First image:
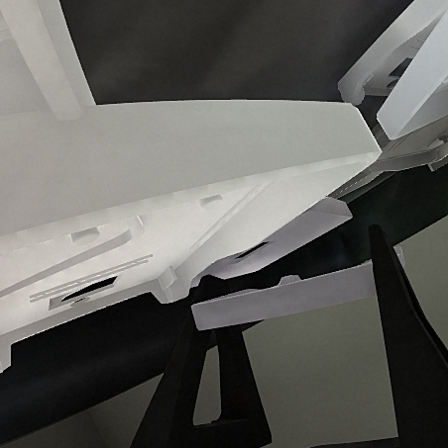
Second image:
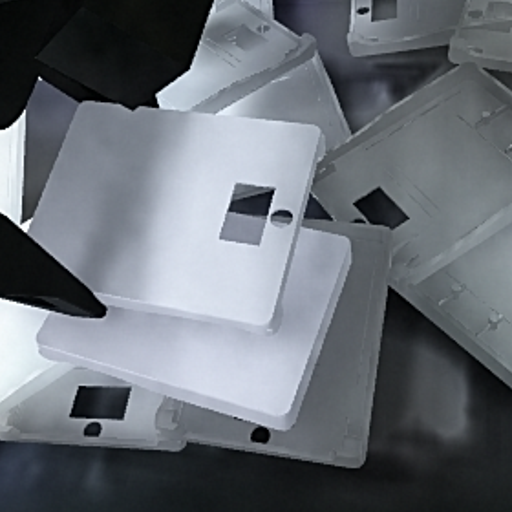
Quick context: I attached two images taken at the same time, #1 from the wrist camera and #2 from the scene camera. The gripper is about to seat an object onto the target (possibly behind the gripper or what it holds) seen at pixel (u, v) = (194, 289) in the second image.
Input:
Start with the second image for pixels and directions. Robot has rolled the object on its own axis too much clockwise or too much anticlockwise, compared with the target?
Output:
anticlockwise

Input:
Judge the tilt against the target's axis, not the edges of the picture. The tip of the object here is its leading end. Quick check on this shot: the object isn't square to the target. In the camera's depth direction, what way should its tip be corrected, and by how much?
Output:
Toward the camera, 10°

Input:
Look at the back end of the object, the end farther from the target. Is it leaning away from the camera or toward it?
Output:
Toward it

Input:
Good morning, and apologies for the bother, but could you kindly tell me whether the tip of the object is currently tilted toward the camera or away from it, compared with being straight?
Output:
Away

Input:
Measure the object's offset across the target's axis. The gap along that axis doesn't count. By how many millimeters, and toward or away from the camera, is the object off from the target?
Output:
18 mm away from the camera.

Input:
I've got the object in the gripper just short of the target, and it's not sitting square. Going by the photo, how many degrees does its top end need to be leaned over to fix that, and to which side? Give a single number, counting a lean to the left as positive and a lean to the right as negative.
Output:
-8°

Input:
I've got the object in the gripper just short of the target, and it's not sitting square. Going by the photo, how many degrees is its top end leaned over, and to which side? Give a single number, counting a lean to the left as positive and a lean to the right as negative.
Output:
8°

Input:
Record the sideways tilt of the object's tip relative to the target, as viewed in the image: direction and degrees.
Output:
Right, 8°
